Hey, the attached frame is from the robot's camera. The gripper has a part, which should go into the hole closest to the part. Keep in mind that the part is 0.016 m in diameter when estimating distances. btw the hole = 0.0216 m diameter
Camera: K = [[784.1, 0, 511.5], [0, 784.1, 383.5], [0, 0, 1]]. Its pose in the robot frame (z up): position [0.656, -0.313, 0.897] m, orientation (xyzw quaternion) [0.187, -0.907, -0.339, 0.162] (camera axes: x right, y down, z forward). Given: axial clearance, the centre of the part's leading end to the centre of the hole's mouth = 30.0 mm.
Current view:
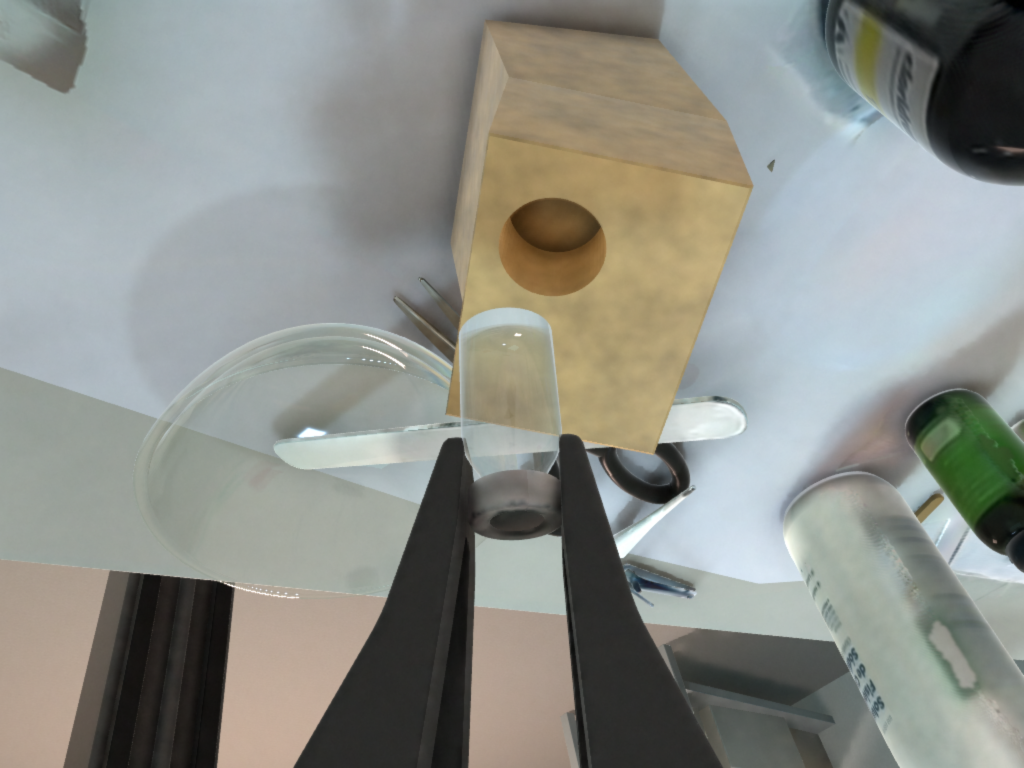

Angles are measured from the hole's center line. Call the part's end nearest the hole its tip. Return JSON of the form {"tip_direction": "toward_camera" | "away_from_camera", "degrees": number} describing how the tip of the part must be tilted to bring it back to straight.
{"tip_direction": "away_from_camera", "degrees": 21}
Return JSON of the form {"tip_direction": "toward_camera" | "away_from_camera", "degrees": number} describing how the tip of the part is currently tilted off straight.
{"tip_direction": "toward_camera", "degrees": 21}
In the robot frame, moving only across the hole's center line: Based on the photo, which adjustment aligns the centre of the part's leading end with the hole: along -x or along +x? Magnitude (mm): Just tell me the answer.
-x, 5 mm
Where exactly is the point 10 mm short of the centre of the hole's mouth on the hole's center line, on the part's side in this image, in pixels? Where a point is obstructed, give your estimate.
(549, 272)
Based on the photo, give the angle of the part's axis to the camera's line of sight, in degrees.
54 deg
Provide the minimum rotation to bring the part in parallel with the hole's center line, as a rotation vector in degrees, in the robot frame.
[15, 17, -4]
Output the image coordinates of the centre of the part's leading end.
(505, 336)
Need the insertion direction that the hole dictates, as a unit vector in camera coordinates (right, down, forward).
[0.09, -0.58, 0.81]
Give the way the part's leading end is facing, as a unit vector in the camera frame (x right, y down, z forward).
[-0.05, -0.84, 0.54]
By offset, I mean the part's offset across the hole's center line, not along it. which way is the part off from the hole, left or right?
left
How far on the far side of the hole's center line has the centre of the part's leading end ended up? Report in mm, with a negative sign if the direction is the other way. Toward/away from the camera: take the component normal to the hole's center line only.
3
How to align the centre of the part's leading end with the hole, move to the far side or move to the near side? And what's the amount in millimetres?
near side, 3 mm
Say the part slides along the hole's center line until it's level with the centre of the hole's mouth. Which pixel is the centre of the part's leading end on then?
(520, 257)
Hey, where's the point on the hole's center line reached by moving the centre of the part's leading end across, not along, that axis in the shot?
(543, 327)
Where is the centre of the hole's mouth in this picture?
(552, 248)
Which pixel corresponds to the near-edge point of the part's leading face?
(512, 307)
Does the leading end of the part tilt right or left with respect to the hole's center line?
left
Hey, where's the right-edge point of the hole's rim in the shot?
(605, 257)
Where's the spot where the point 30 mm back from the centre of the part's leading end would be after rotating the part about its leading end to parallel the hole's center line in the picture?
(484, 450)
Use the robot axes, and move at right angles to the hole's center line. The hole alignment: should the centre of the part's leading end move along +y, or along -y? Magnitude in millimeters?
-y, 5 mm
